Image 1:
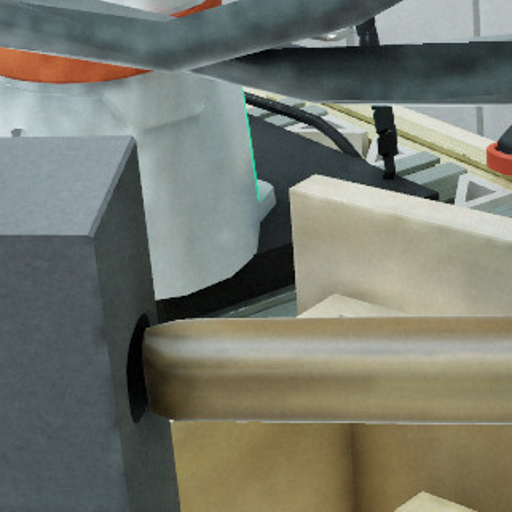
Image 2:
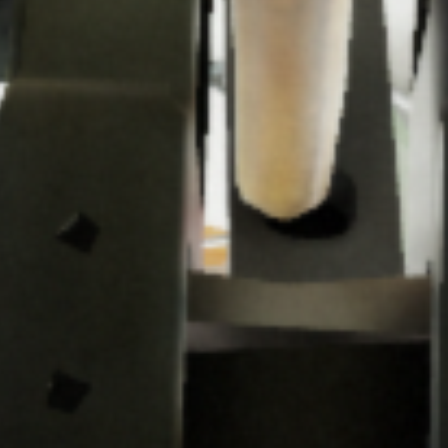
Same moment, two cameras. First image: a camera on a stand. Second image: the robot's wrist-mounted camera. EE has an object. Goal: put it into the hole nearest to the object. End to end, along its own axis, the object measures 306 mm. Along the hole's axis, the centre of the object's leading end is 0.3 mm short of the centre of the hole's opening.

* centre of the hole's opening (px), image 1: (140, 367)
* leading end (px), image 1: (149, 370)
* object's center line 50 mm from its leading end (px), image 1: (502, 371)
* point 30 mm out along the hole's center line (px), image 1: (350, 372)
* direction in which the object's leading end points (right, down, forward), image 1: [-0.95, 0.04, 0.32]
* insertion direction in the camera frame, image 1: [-0.95, 0.02, 0.32]
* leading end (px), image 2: (283, 182)
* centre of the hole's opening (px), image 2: (308, 200)
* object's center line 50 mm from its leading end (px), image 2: (290, 70)
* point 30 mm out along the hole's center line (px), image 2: (316, 135)
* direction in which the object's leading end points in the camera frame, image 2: [0.03, 0.48, 0.87]
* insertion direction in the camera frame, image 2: [0.02, 0.50, 0.86]
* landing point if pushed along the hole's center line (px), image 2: (283, 183)
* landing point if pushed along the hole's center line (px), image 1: (148, 370)
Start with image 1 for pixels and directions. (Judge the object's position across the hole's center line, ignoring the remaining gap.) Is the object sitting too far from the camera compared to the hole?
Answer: Yes
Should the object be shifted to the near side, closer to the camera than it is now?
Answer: Yes
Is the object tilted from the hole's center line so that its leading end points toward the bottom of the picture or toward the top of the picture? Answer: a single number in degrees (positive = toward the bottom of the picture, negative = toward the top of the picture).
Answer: 1.3
